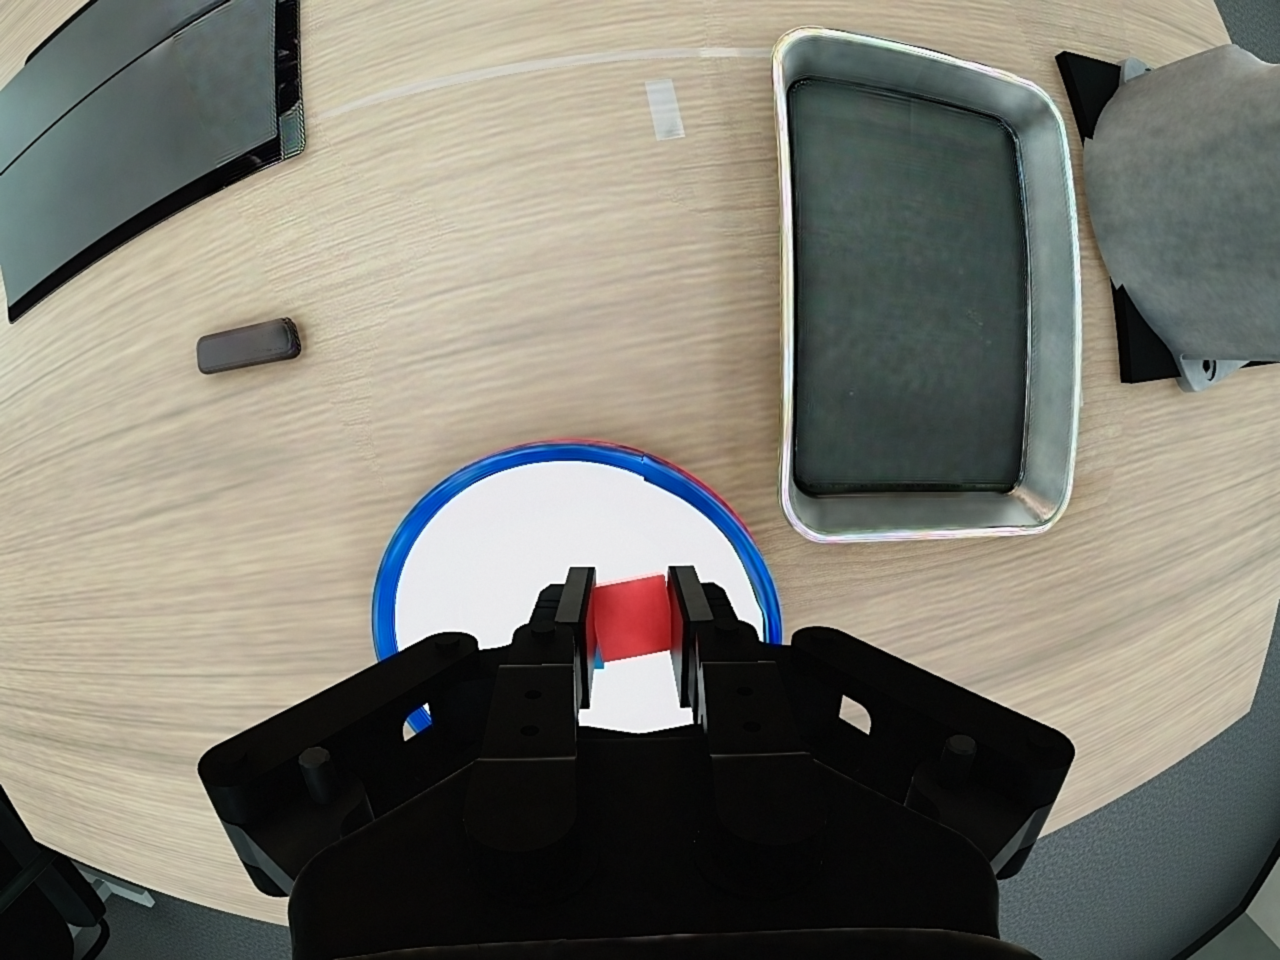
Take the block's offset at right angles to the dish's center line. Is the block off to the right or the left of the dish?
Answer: It's off to the right.

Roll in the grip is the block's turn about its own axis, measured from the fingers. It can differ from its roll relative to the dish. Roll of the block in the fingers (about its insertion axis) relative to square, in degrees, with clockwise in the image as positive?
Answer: -10°

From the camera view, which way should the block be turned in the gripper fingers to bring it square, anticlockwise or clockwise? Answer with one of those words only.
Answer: clockwise

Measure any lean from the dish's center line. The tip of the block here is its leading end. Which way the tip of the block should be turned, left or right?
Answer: It should be turned to the left.

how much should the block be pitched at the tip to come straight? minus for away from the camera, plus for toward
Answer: +17°

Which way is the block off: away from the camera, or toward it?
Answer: toward

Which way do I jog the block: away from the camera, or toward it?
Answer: away
